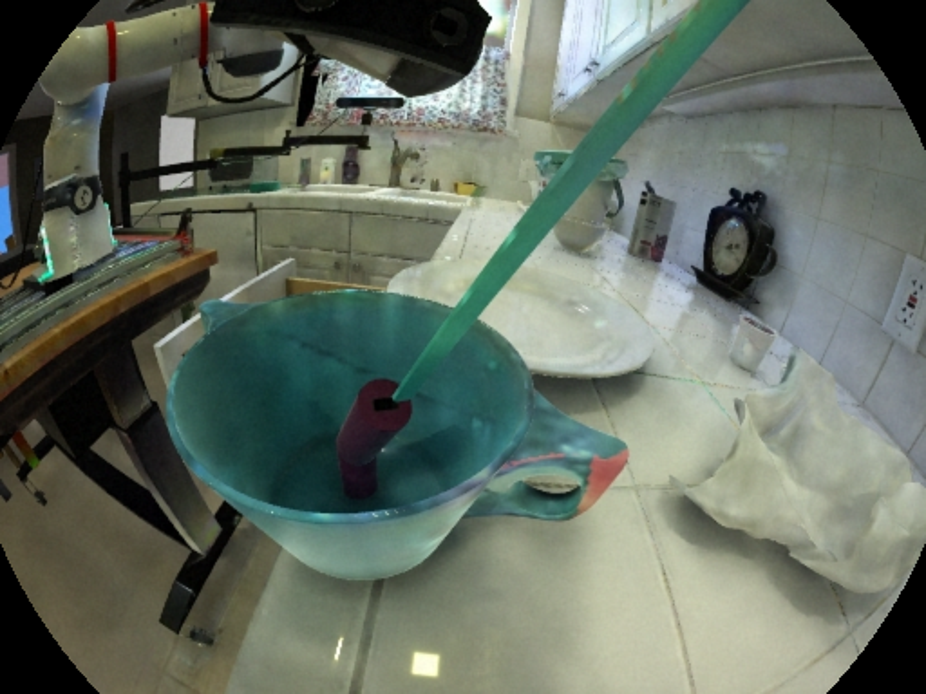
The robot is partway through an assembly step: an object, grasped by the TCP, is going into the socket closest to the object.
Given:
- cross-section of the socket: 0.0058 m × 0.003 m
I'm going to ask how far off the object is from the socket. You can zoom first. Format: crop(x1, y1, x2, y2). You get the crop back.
crop(300, 280, 490, 470)
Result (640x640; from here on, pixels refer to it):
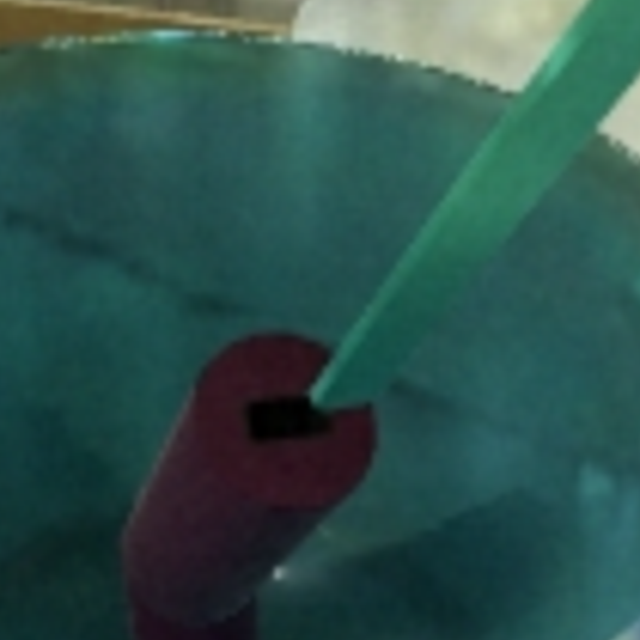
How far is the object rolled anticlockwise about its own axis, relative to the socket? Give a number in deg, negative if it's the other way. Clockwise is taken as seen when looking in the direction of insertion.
+3
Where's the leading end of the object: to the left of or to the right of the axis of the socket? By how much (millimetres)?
Right, 1.8 mm
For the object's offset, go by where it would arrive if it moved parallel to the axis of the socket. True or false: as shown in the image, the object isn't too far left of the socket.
True
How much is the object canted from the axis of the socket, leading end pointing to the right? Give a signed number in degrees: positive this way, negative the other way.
0
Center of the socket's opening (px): [287, 418]
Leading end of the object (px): [341, 398]
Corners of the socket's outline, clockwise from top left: [244, 403], [320, 395], [330, 432], [254, 441]
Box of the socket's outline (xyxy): [244, 395, 330, 441]
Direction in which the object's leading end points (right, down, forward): [-0.46, 0.51, 0.73]
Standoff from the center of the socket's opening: 7.3 mm
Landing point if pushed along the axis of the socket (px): [309, 439]
